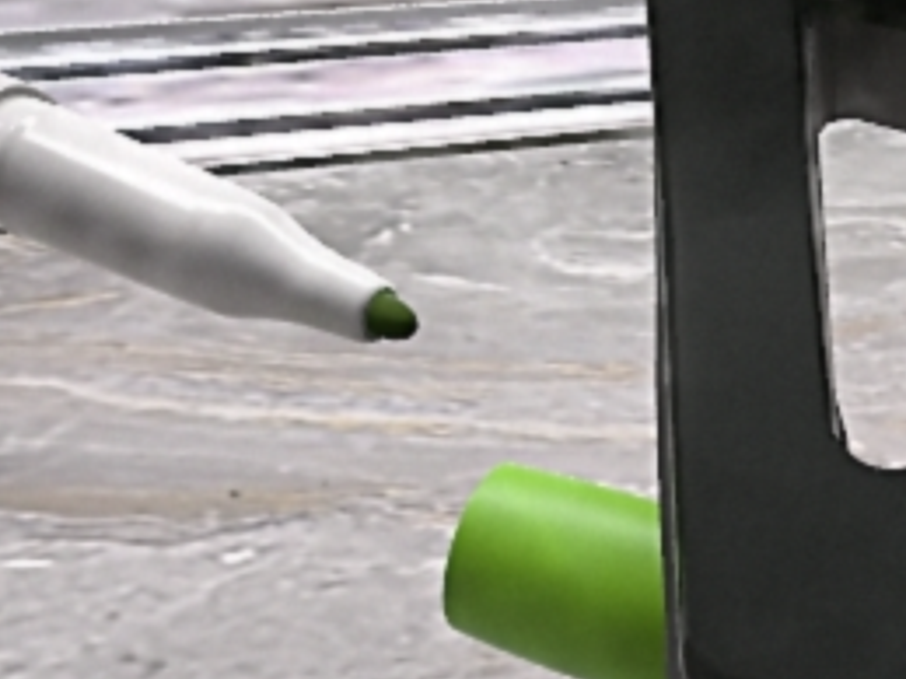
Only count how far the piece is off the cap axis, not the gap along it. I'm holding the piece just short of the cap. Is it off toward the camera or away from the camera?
It's off toward the camera.

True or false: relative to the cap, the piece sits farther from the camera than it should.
False

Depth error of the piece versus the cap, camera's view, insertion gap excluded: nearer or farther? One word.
nearer

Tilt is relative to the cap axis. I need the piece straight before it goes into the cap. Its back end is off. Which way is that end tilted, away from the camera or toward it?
Away from the camera.

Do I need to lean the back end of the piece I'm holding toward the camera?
Yes.

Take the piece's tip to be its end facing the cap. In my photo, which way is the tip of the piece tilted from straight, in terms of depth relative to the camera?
Toward the camera

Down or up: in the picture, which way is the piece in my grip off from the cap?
up

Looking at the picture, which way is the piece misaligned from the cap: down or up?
Up

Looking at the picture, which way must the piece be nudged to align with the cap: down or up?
Down

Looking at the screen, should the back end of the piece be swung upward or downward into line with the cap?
downward

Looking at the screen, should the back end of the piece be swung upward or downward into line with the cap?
downward
